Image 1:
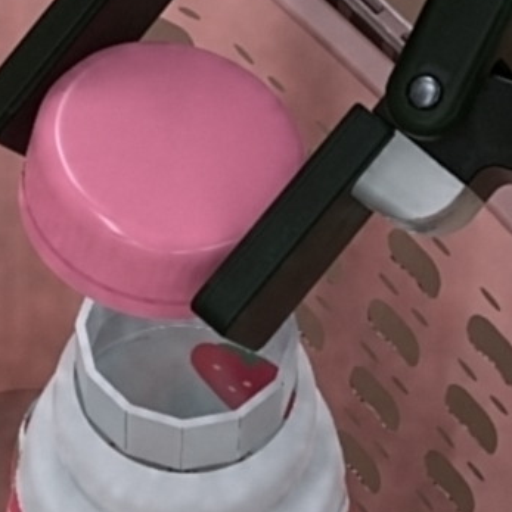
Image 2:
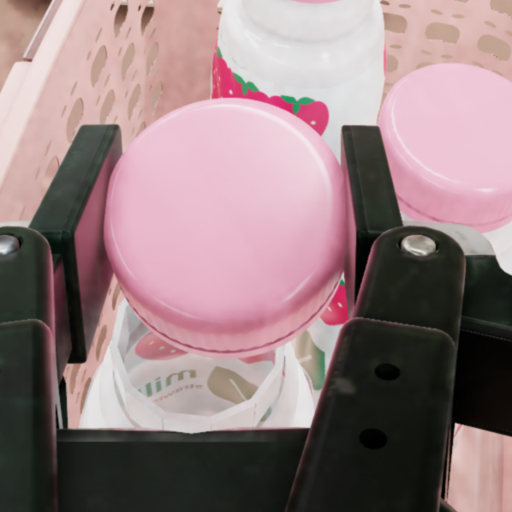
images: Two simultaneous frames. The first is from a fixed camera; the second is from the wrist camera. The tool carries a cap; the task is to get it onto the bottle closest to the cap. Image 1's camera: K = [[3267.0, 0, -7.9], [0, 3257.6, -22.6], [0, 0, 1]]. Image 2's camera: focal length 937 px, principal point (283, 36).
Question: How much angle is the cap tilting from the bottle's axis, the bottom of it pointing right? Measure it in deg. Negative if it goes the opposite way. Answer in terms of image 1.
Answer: -9
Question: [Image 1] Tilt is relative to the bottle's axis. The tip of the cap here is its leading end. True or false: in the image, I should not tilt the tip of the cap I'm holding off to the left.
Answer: True
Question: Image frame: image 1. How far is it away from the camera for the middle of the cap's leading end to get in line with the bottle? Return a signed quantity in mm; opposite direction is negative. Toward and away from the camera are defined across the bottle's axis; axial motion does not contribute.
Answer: -1.6
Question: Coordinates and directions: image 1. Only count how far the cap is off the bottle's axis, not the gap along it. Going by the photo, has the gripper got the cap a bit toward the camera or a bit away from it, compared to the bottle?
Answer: A bit away from the camera, 1.6 mm.
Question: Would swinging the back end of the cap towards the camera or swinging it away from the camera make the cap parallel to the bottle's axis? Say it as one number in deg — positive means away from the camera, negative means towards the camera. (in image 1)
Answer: -5
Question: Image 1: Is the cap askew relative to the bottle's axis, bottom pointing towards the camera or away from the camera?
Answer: towards
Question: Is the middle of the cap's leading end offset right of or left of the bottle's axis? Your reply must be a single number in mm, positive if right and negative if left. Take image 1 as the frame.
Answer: -5.8
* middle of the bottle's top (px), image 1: (187, 329)
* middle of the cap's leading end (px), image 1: (153, 207)
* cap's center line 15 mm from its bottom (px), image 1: (172, 144)
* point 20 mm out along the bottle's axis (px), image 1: (190, 261)
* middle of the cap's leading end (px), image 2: (230, 238)
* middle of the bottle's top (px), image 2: (199, 334)
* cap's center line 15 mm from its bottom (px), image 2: (226, 205)
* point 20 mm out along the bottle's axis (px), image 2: (198, 285)
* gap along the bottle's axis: 31.9 mm
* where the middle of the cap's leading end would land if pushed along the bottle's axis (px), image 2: (227, 323)
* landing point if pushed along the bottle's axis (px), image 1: (150, 319)
